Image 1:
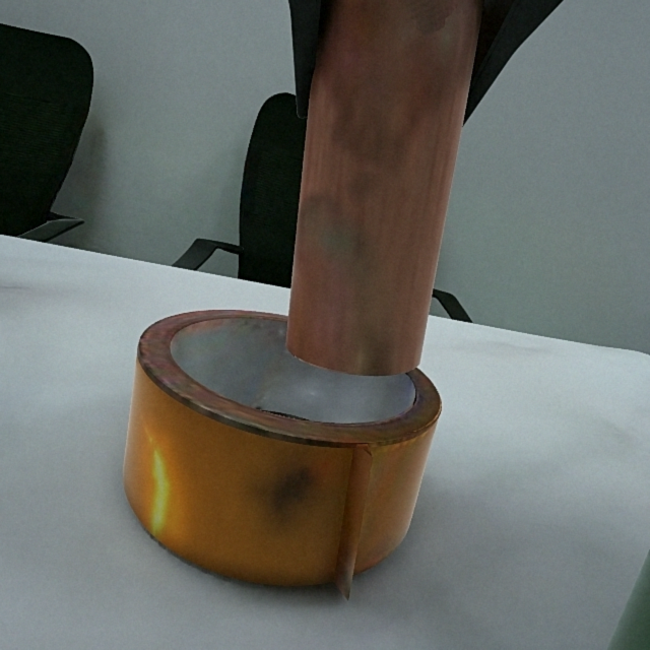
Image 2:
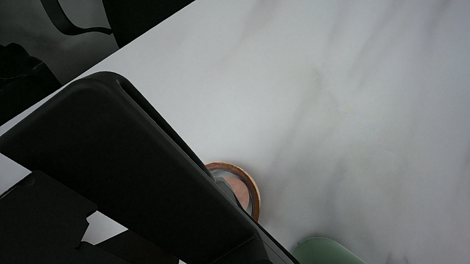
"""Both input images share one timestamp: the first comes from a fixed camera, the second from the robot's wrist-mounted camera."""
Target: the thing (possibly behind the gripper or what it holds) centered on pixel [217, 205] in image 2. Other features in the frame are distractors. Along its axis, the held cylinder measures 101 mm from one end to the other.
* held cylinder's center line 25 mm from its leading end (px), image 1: (362, 275)
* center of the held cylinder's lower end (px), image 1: (352, 352)
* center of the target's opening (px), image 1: (296, 360)
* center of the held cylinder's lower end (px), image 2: (229, 196)
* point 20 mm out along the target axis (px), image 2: (214, 208)
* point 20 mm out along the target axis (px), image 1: (309, 300)
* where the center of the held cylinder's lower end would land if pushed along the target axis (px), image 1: (348, 368)

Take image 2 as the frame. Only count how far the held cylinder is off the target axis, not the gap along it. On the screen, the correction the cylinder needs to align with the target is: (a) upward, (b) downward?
(b) downward

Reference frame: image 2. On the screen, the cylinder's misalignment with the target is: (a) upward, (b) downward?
(a) upward
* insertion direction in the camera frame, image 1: [-0.22, 0.94, 0.27]
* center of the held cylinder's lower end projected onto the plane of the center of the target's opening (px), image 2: (230, 196)

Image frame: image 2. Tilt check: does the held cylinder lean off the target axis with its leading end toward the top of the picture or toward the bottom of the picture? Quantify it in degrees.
1° up
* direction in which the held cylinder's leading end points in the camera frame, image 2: [0.22, 0.18, 0.96]

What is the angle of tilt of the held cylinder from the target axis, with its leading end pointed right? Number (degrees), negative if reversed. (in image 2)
7

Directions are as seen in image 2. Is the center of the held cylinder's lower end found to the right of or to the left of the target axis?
right

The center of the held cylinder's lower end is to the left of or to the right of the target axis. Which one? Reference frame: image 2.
right
